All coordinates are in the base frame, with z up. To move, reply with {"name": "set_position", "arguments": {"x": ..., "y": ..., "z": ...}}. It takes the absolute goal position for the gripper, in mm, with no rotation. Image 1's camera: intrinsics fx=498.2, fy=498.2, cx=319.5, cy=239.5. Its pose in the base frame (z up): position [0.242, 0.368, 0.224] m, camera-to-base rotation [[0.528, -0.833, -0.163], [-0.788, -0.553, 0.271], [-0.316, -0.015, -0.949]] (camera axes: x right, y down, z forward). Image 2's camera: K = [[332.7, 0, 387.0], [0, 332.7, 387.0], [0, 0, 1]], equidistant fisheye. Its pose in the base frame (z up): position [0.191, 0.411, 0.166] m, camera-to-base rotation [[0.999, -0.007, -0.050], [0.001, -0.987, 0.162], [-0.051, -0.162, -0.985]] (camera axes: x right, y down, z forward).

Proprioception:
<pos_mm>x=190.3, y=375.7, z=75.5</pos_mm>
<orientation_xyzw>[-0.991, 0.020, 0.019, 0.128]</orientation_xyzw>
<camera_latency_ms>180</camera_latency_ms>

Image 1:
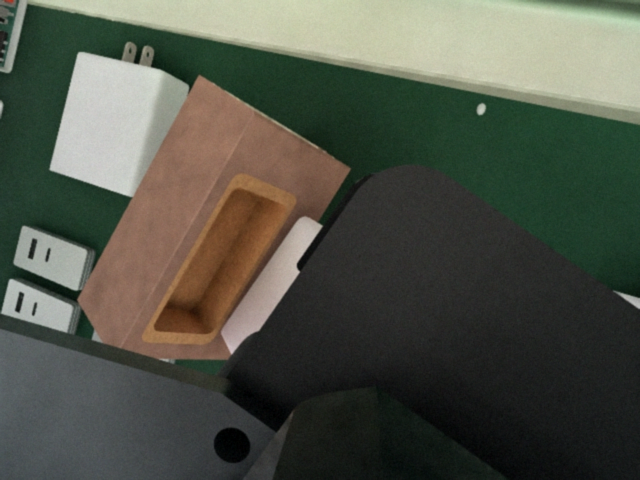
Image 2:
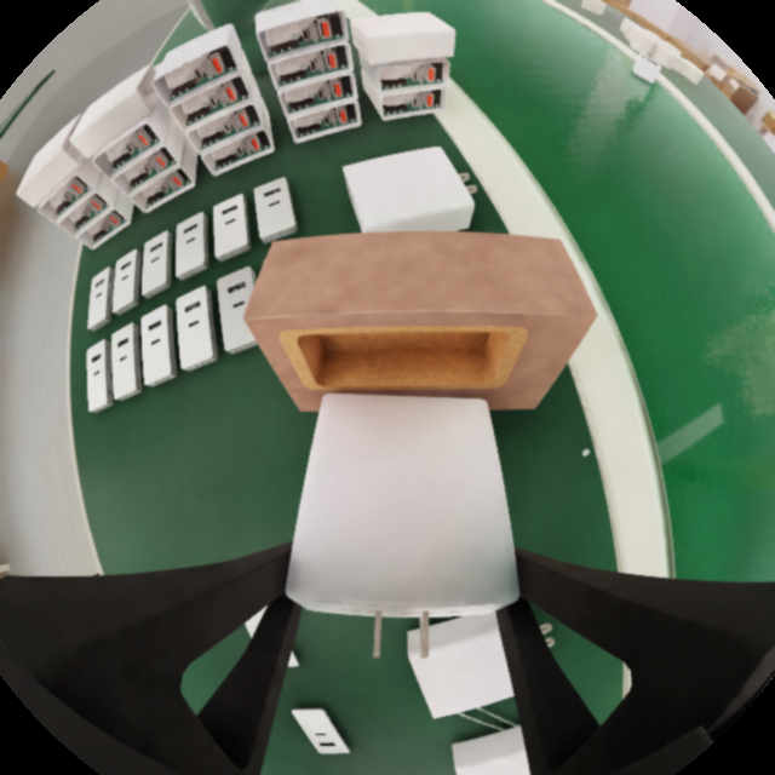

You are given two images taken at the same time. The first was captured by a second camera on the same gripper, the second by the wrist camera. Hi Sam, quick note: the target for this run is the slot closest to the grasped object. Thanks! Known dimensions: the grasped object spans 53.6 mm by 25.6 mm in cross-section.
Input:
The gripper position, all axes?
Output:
x=190.3, y=375.7, z=75.5

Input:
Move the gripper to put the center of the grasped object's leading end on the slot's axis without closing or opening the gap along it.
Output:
{"name": "set_position", "arguments": {"x": 190.4, "y": 385.4, "z": 102.3}}
